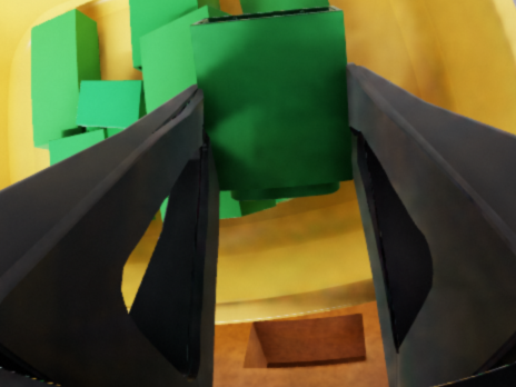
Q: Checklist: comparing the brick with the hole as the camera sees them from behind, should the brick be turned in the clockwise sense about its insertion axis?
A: Yes
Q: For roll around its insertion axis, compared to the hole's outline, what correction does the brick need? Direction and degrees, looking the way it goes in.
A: Clockwise 5°
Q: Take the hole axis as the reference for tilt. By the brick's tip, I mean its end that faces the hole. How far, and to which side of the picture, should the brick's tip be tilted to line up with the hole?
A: 5° to the right
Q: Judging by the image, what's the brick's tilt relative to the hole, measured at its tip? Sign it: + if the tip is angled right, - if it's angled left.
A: -5°
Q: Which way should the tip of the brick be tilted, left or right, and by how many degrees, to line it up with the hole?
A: Right, 5 degrees
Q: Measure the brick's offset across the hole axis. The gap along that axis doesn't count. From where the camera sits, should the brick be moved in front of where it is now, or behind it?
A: in front
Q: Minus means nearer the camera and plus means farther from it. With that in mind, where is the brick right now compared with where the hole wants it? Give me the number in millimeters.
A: +2.6 mm
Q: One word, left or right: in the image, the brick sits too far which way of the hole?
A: right
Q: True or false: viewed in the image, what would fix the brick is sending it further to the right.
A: False
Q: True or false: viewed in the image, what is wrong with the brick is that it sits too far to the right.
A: True
